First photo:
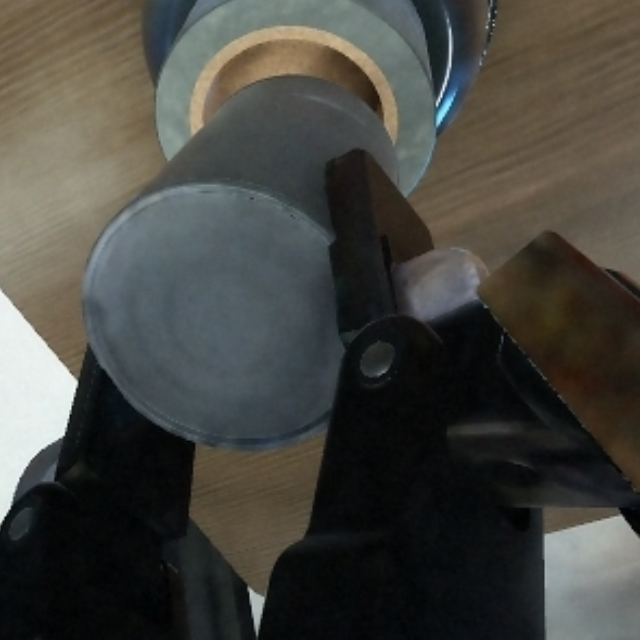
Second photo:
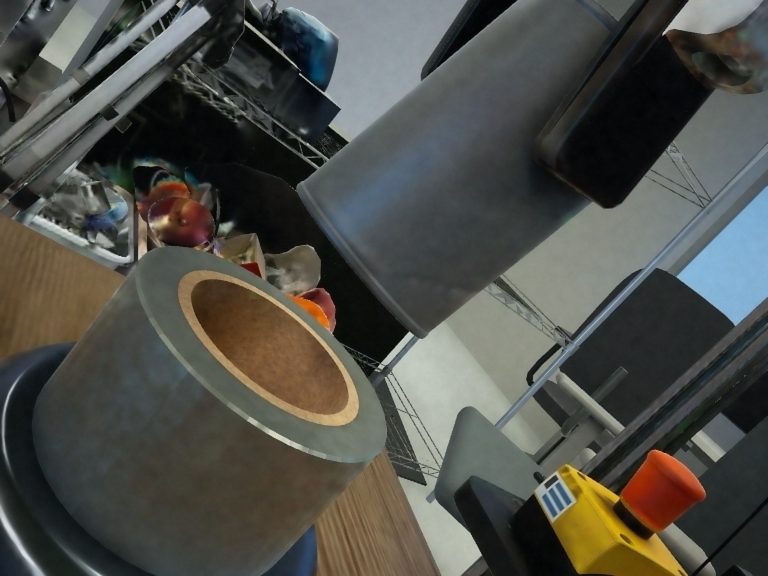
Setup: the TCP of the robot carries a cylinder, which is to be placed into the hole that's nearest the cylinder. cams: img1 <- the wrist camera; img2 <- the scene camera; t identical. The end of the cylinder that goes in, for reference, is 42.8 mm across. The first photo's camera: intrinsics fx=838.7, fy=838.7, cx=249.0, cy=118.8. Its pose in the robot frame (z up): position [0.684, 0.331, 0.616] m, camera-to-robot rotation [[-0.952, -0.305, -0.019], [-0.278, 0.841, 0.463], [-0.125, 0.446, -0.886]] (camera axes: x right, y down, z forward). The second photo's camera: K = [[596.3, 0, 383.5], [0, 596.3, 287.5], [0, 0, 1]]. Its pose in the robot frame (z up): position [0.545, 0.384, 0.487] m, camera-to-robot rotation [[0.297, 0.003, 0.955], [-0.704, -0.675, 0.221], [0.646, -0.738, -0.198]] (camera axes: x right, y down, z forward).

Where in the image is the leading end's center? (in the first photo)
(296, 171)
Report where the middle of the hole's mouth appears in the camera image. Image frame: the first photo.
(292, 123)
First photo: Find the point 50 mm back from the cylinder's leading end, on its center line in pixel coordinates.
(243, 279)
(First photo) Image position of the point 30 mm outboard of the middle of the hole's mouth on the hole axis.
(280, 187)
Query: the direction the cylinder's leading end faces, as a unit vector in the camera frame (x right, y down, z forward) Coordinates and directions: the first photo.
[0.22, -0.28, 0.93]
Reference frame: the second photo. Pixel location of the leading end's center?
(360, 263)
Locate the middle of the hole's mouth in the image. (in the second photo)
(274, 343)
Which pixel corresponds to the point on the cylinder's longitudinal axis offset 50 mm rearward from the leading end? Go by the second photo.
(542, 113)
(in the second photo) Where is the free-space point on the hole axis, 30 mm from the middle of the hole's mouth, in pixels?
(356, 246)
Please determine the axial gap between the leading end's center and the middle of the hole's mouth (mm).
28.1 mm
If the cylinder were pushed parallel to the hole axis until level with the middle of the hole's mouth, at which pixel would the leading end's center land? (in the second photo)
(281, 355)
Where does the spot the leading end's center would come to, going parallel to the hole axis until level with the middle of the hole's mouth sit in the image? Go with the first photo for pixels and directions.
(305, 113)
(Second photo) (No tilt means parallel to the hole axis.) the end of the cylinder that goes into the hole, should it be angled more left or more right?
right
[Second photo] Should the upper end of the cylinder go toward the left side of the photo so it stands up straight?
Yes
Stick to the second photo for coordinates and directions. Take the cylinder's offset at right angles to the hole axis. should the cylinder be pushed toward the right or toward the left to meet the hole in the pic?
toward the left
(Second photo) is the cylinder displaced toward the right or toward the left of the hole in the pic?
toward the right
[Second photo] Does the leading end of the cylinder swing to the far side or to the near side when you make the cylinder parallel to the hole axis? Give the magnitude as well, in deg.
Far side, 6°
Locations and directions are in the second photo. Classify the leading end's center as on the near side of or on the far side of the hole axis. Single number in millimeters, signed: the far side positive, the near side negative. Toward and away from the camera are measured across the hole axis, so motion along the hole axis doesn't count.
-3.2
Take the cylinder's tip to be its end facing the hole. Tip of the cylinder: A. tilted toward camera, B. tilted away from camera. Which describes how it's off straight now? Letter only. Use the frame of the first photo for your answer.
B
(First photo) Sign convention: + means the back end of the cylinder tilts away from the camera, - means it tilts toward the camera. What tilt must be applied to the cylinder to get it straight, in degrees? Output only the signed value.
+9
